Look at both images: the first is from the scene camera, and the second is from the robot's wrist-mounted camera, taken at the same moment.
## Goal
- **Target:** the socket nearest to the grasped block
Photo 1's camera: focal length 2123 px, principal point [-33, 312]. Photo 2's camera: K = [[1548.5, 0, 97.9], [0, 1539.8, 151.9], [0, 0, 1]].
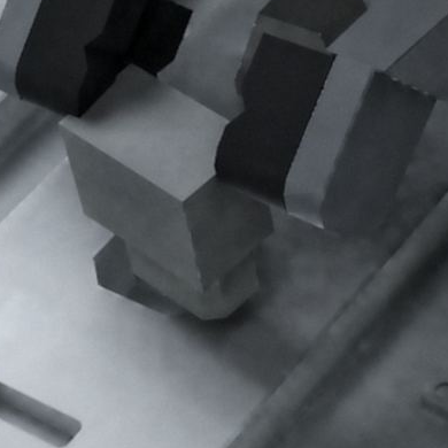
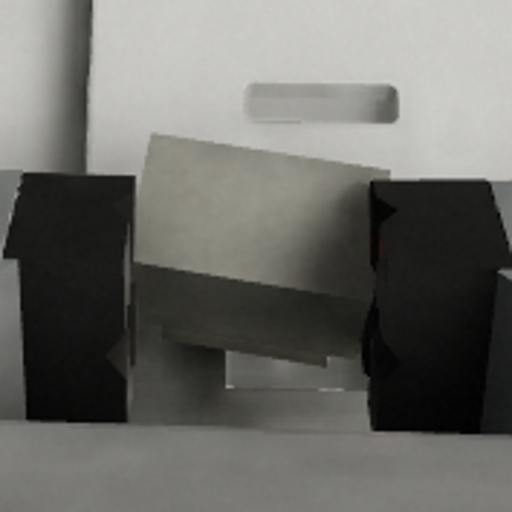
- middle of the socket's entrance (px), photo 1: [156, 274]
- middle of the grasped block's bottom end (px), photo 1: [190, 276]
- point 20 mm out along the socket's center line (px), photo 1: [132, 161]
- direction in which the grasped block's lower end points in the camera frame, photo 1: [0.23, 0.63, 0.74]
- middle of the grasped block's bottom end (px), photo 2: [249, 315]
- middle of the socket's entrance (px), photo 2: [316, 340]
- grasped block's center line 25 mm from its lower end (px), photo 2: [258, 220]
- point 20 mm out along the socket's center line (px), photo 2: [337, 283]
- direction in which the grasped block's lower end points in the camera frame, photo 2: [0.06, 0.42, 0.90]
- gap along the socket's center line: 4.4 mm
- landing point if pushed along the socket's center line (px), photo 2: [247, 326]
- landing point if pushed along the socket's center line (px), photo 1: [194, 300]

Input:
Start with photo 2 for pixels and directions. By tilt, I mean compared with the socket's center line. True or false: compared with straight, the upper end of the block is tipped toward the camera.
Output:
False

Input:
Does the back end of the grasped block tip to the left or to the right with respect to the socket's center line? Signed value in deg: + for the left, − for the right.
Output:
2.1

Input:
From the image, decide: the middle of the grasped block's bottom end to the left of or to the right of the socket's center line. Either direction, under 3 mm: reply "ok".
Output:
left

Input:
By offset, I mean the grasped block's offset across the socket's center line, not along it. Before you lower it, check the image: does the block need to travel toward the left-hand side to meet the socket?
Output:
No

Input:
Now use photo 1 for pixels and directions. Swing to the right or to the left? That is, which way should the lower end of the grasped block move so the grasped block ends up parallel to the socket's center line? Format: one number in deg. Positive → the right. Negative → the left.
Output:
-1.3
